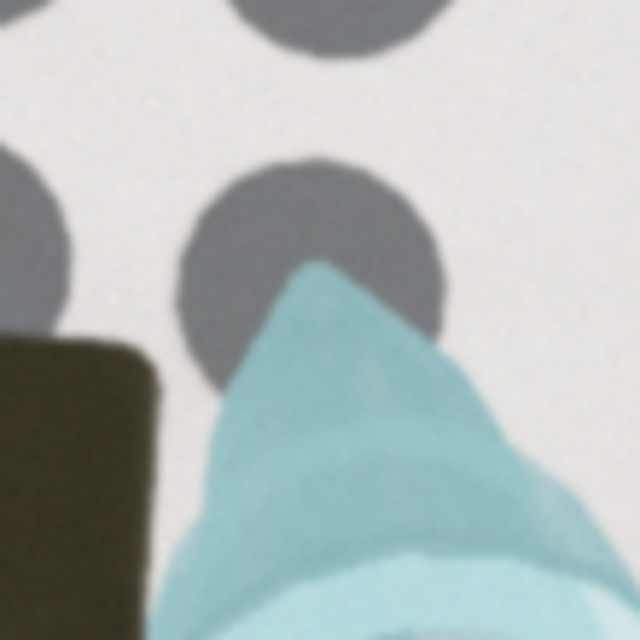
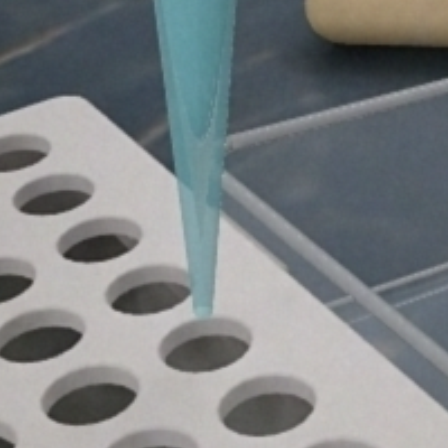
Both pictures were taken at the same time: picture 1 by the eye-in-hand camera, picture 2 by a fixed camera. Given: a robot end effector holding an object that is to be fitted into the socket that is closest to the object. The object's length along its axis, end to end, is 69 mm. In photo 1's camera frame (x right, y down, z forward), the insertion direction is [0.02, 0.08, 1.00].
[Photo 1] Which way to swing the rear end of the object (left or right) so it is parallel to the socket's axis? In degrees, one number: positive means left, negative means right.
3
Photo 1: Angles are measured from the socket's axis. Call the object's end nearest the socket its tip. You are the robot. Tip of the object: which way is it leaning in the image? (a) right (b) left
b
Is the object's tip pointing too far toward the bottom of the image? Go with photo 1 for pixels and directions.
No
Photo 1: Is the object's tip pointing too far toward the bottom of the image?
No
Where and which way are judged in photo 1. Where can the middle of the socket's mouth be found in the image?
(308, 294)
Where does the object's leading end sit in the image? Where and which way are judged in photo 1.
(317, 291)
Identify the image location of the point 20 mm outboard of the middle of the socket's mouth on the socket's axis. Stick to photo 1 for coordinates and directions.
(284, 297)
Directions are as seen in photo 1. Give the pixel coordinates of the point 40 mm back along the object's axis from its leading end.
(368, 527)
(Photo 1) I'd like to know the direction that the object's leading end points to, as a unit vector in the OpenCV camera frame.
[-0.03, -0.04, 1.00]
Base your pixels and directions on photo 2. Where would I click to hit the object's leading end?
(203, 311)
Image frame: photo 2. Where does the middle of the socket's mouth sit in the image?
(205, 343)
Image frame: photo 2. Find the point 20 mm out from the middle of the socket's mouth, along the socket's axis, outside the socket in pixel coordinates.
(173, 140)
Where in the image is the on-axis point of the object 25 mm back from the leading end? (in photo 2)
(196, 56)
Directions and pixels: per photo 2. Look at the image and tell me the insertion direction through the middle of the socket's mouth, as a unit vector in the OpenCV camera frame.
[0.03, 0.87, 0.49]
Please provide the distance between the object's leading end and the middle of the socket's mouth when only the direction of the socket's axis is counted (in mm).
3 mm
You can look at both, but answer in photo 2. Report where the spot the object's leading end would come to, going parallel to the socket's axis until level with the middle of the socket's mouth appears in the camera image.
(207, 341)
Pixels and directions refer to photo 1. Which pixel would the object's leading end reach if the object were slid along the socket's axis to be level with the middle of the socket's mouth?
(320, 290)
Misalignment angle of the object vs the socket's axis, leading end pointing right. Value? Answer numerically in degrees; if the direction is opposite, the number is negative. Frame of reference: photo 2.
-6
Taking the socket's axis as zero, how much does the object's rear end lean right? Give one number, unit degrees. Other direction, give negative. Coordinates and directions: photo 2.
6
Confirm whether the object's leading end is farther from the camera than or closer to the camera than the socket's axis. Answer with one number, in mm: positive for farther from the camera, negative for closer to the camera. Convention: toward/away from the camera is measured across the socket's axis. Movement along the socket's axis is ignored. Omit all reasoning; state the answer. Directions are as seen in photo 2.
0
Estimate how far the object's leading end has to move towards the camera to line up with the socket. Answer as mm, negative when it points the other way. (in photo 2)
0
